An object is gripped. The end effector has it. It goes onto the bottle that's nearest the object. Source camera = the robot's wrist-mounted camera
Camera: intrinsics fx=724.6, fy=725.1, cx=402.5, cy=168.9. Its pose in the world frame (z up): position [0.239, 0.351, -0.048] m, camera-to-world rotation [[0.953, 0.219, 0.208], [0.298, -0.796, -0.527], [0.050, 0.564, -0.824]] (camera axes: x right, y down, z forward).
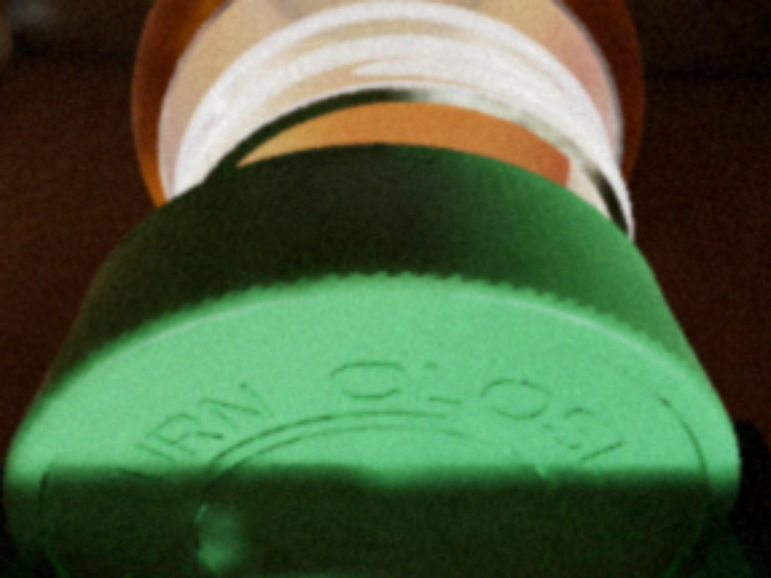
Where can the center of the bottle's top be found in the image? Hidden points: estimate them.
[405, 296]
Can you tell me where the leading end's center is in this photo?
[377, 385]
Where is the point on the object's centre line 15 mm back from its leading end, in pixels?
[379, 504]
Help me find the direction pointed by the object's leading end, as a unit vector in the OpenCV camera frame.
[-0.04, -0.57, 0.82]
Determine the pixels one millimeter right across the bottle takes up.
7.6
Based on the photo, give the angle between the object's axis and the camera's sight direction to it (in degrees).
51.3°
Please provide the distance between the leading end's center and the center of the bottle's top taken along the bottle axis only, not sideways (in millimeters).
11.9 mm
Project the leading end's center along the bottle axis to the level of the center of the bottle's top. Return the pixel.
[375, 312]
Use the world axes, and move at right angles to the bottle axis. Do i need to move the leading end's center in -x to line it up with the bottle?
no
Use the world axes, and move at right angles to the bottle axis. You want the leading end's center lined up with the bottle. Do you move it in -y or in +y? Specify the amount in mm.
+y, 3.8 mm
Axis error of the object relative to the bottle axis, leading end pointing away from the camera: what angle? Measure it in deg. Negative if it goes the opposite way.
-0.4
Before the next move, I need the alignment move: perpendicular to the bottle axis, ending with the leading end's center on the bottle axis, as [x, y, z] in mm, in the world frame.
[3.0, 3.8, 0.0]
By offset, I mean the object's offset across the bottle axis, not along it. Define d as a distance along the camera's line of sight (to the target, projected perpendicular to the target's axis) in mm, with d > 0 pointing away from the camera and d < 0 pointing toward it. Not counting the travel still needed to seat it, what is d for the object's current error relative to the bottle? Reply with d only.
2.6
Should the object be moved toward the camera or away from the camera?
toward the camera
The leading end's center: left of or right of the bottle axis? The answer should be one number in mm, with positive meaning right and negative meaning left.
-4.1
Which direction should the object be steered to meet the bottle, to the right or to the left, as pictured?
It should be steered to the right.
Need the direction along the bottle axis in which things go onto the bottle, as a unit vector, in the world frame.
[0.00, 0.00, -1.00]
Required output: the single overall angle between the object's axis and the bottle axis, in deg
0.6°
